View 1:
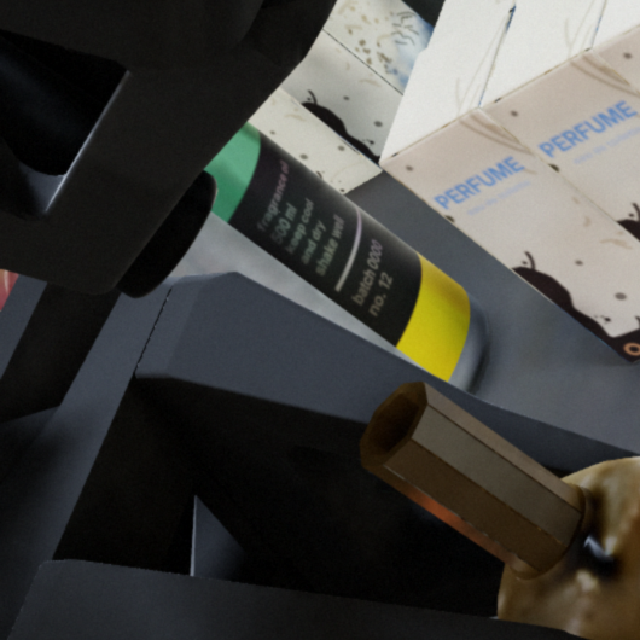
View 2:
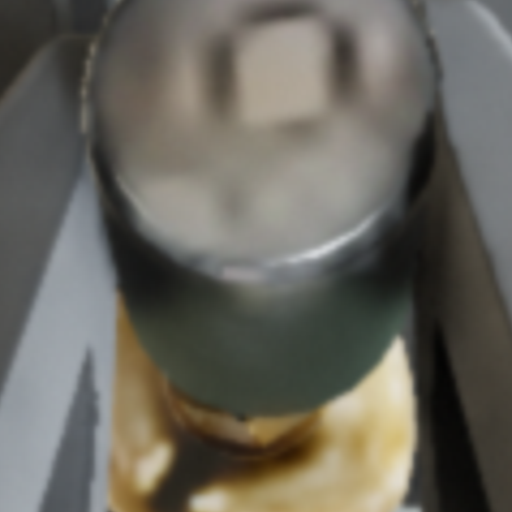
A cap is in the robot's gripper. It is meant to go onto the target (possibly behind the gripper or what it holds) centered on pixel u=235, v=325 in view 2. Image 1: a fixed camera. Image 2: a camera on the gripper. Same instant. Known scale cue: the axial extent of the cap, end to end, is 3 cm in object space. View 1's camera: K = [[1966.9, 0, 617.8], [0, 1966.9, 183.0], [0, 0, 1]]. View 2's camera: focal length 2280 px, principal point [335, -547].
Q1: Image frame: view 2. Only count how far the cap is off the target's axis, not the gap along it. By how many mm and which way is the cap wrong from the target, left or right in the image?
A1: 2.9 mm right
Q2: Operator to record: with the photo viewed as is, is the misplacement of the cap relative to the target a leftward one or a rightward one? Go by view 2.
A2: Rightward
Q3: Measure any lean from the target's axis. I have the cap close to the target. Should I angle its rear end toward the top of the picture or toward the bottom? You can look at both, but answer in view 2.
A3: Bottom
